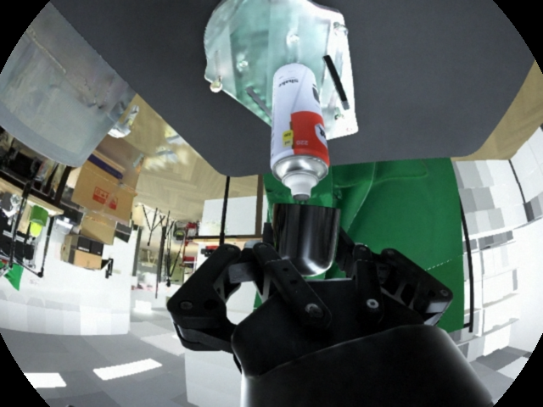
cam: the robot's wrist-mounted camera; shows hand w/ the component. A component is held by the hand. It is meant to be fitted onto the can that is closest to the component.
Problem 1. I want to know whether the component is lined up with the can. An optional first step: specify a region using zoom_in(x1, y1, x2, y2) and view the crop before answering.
zoom_in(230, 150, 370, 290)
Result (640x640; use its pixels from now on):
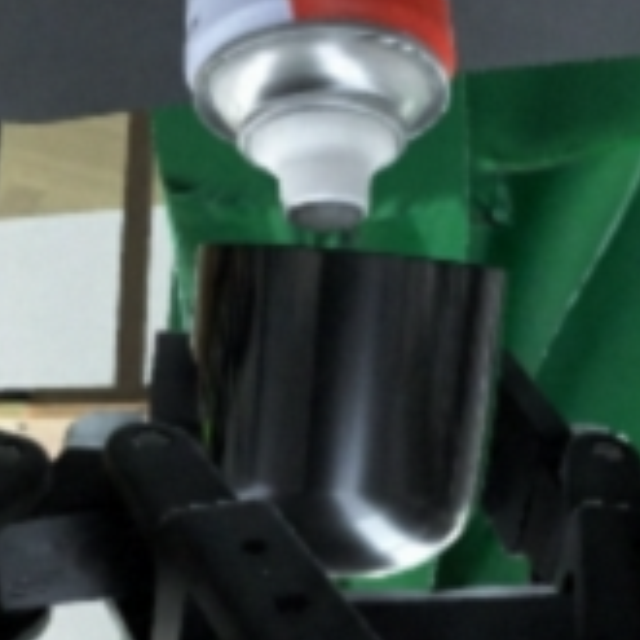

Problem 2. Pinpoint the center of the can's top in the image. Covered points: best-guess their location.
[326, 217]

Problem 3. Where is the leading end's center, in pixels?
[353, 259]

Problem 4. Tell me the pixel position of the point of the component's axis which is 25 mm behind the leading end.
[339, 405]

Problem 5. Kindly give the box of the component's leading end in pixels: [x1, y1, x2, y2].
[197, 241, 509, 274]

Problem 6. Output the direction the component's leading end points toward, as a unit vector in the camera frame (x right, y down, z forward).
[0.10, -0.99, 0.05]

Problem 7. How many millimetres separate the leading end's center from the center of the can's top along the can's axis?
10.9 mm

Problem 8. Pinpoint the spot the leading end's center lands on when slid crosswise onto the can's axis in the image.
[327, 273]

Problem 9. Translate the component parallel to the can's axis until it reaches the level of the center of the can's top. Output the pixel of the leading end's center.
[351, 201]

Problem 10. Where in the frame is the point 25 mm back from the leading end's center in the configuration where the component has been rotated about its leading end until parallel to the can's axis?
[358, 403]

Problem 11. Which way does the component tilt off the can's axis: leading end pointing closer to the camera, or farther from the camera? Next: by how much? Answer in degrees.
17° closer

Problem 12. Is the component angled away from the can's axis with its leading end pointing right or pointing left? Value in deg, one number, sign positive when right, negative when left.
7

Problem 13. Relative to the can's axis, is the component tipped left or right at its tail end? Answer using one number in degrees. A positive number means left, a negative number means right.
7

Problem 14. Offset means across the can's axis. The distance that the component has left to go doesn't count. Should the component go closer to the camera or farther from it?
Farther

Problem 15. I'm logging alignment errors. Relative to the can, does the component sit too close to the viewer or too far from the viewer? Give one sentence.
It sits too close to the viewer.
